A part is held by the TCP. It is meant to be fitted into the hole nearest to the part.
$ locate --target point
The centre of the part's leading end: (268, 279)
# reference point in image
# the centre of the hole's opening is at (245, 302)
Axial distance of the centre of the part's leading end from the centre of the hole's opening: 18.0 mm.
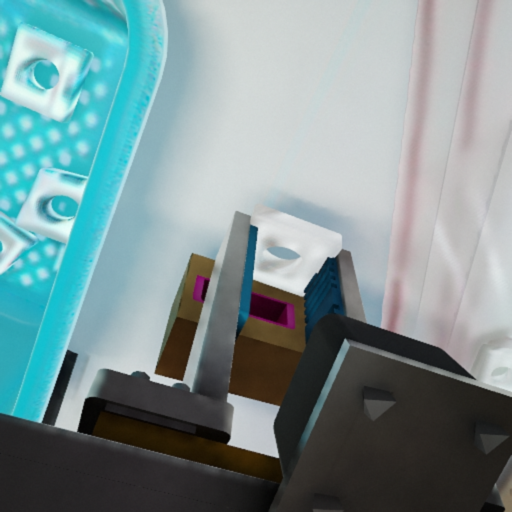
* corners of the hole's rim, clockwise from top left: (204, 278), (286, 304), (287, 325), (200, 299)
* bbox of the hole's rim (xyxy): [200, 278, 287, 325]
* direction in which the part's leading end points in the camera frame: [-0.34, 0.67, 0.66]
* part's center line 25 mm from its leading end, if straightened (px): (295, 229)
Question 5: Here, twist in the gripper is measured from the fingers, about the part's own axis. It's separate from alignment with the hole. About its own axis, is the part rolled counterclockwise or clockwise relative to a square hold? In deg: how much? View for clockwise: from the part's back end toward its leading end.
clockwise, 2°
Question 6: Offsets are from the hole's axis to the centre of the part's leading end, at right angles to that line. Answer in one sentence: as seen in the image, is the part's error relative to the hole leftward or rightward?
Its error is rightward.
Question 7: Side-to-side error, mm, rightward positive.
4 mm
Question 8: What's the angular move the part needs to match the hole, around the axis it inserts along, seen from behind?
3 degrees counterclockwise
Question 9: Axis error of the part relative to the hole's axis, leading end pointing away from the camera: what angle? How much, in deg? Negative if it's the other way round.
6
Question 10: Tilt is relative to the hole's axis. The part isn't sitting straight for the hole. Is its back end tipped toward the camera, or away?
Toward
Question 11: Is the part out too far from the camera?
No
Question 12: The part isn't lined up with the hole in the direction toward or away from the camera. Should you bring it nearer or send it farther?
Farther
